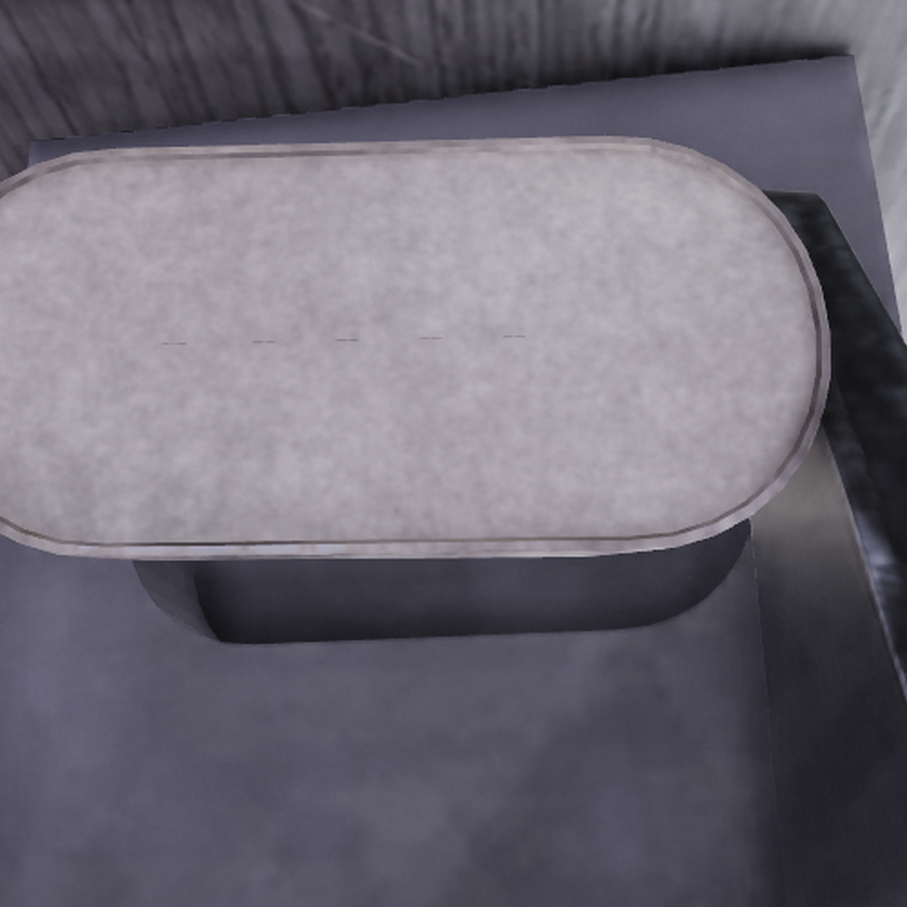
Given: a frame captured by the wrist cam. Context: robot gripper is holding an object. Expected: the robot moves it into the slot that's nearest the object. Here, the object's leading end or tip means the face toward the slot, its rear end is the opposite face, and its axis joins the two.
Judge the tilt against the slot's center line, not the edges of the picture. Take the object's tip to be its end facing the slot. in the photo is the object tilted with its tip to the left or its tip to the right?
left

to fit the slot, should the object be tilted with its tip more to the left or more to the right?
right

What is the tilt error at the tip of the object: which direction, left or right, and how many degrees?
Left, 9°

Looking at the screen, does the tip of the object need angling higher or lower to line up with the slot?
Lower

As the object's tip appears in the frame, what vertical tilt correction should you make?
Tip tilted down

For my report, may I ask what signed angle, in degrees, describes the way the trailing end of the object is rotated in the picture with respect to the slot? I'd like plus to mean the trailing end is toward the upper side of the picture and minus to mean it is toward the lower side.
-12°

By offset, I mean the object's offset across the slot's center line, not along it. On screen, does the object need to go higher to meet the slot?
No
